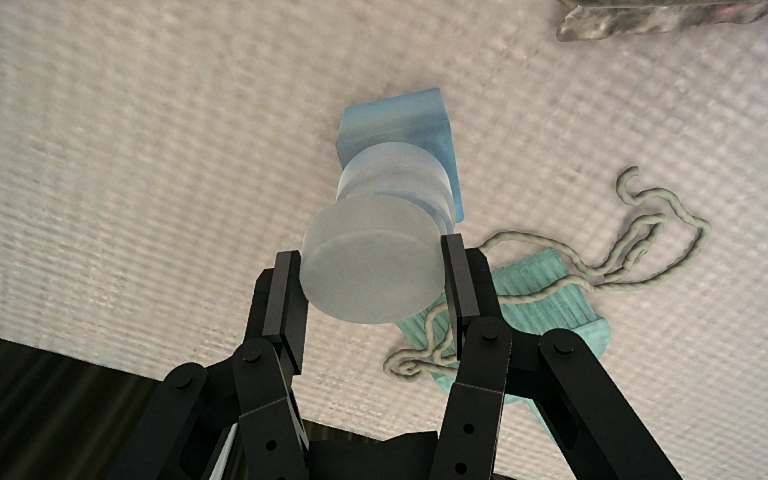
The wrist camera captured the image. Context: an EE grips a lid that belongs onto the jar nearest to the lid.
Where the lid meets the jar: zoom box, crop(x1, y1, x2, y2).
crop(260, 70, 570, 380)
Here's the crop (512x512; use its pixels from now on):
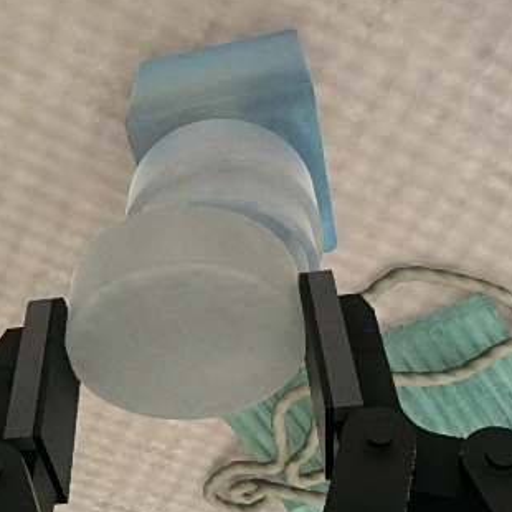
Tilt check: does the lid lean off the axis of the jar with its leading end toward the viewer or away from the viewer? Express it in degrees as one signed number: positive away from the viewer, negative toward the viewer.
-13
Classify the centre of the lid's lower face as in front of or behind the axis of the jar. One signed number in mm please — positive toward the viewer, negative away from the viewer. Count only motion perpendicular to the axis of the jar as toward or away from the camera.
3
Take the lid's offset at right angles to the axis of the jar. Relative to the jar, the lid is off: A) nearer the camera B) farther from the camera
A
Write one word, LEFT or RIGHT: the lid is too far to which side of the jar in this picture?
LEFT
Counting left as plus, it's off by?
9 mm
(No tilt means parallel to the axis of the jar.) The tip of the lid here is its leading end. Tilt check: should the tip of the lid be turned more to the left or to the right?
right
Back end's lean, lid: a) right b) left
a
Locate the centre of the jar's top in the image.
(223, 284)
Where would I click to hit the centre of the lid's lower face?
(185, 289)
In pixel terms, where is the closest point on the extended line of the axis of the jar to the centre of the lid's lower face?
(223, 301)
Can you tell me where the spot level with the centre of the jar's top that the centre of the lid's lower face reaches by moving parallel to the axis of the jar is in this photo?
(186, 272)
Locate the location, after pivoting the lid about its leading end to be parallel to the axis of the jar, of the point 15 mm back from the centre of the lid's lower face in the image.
(183, 329)
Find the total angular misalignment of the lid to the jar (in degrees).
13°
